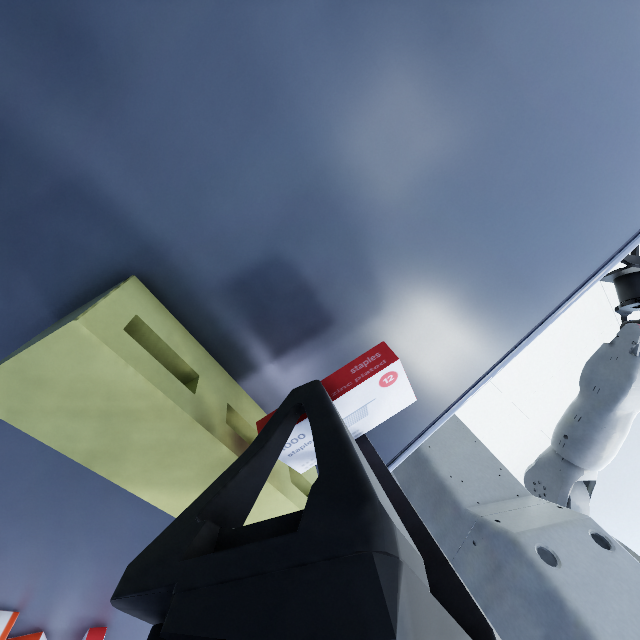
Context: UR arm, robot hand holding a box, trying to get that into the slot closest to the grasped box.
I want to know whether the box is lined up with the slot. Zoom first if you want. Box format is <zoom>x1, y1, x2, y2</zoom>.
<zoom>180, 320, 450, 590</zoom>
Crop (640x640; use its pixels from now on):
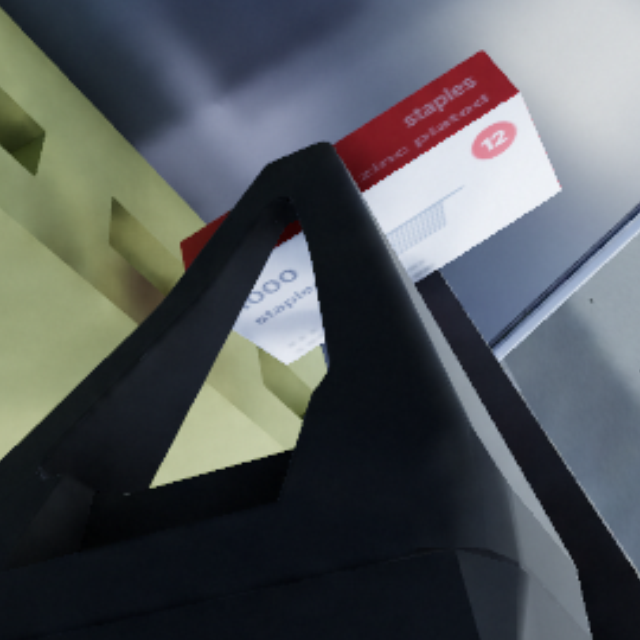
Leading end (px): (235, 307)
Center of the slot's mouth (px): (164, 270)
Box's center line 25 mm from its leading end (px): (342, 238)
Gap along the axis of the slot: 12.0 mm
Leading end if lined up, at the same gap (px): (213, 240)
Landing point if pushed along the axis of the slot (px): (183, 338)
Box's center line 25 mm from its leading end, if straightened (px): (343, 241)
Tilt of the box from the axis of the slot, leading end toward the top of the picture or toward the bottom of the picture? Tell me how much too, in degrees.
Down, 1 degree
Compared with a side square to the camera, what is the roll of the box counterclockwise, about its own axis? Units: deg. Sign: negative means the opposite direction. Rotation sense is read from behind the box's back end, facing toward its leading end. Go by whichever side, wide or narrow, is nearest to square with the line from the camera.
-33
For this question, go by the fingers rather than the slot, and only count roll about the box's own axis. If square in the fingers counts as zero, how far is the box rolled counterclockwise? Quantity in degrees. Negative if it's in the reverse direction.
15
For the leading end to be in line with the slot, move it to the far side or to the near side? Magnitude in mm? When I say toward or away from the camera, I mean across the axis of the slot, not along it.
Far side, 5.6 mm
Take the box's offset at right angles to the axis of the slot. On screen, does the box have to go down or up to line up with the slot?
Up
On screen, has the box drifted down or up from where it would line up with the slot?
Down
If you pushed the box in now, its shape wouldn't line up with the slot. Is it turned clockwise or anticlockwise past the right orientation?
It's turned anticlockwise past it.
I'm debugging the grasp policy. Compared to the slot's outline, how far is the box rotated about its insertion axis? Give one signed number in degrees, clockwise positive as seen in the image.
-10°
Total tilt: 1 degree
